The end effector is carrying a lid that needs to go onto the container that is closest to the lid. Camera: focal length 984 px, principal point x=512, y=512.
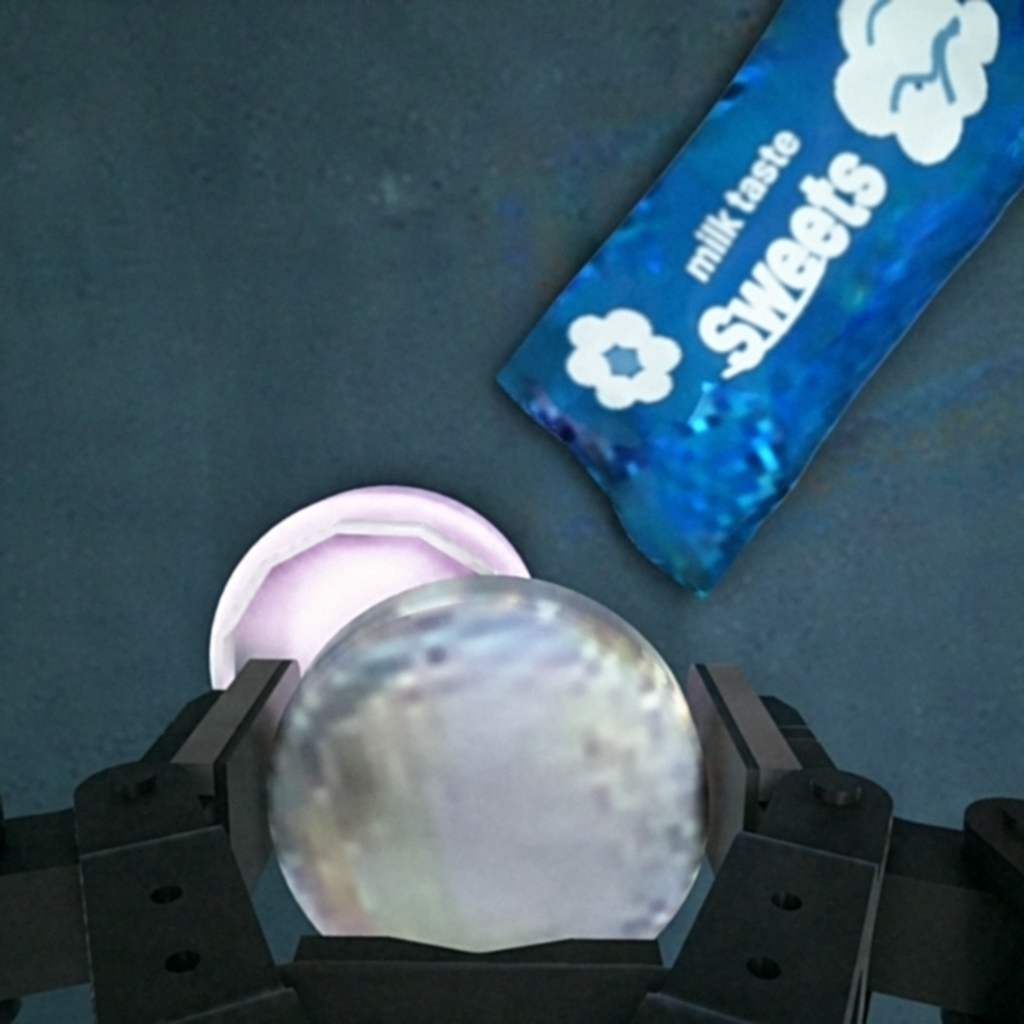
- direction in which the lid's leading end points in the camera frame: [0.00, -0.22, 0.98]
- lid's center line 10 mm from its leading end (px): x=488, y=813
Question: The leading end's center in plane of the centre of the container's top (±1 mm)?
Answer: no
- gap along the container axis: 25 mm
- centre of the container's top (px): x=373, y=683
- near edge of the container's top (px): x=398, y=525
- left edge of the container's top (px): x=211, y=658
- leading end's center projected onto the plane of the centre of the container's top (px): x=488, y=719
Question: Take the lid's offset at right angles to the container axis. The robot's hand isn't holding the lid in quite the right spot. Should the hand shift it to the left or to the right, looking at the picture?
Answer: It should shift it to the left.
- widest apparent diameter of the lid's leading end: 419 px
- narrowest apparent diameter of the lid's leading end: 386 px
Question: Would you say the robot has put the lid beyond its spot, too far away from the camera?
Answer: Yes
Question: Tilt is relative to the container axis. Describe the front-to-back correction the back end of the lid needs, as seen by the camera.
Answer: Leaning toward the camera
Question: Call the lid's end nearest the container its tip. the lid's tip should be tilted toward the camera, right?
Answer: no
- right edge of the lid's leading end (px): x=697, y=809
